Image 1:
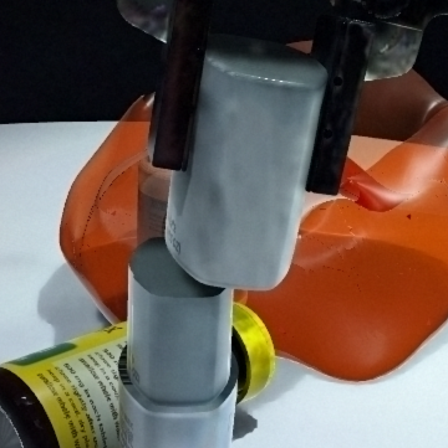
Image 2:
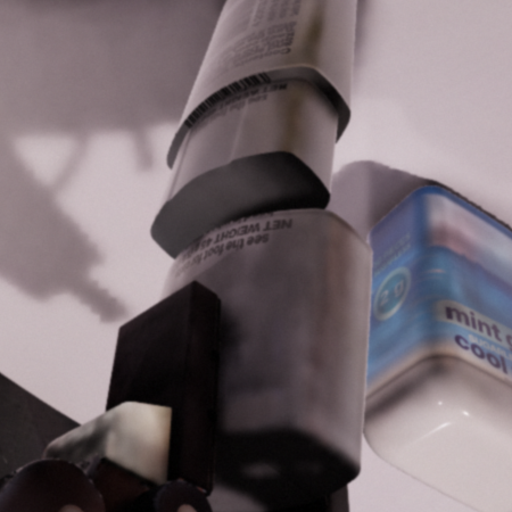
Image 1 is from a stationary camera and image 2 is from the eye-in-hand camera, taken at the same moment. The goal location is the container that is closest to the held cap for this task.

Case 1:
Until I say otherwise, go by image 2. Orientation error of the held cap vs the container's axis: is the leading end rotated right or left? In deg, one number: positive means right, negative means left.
-1
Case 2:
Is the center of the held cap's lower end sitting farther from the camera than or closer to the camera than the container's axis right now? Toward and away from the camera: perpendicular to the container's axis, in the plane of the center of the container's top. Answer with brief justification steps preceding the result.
Image 2: leading end at [262, 268], container at [235, 218]
Image 1: leading end at [228, 244], container at [182, 263]
Let g be the gap along the axis, d the offset away from image 2's camera, and s the offset to the right in image 2
s ≈ 7.6 mm
In image 2 it looks 9.1 mm out along the axis: 0.68 g + 0.74 d - 0.03 s = 9.1
In image 1 it looks 5.0 mm out along the axis: 0.93 g - 0.26 d + 0.26 s = 5.0
Solving: g = 5.4 mm, d = 7.7 mm
Final answer: farther
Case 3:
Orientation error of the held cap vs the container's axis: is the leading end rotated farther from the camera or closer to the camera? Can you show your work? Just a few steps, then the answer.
If it were straight, the held cap would be seen about 46° from end-on
It's seen about 52° from end-on
Its back end leans 52 - 46 = 6° farther from the camera, so its leading end points closer to the camera
Final answer: closer
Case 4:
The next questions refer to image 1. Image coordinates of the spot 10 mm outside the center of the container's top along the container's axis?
[184, 224]
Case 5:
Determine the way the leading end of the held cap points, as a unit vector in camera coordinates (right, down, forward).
[-0.18, 0.88, 0.44]
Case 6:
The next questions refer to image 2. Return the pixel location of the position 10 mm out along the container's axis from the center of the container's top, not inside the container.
[228, 251]
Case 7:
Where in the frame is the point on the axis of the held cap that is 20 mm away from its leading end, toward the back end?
[249, 349]
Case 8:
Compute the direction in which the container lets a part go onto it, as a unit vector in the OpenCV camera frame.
[0.19, -0.68, 0.71]
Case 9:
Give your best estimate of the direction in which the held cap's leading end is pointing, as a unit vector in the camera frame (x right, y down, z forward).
[0.18, -0.76, 0.63]
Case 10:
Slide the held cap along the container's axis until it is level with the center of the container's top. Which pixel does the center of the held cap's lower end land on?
[265, 250]
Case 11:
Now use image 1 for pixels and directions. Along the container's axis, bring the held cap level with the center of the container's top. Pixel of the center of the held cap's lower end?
[226, 265]
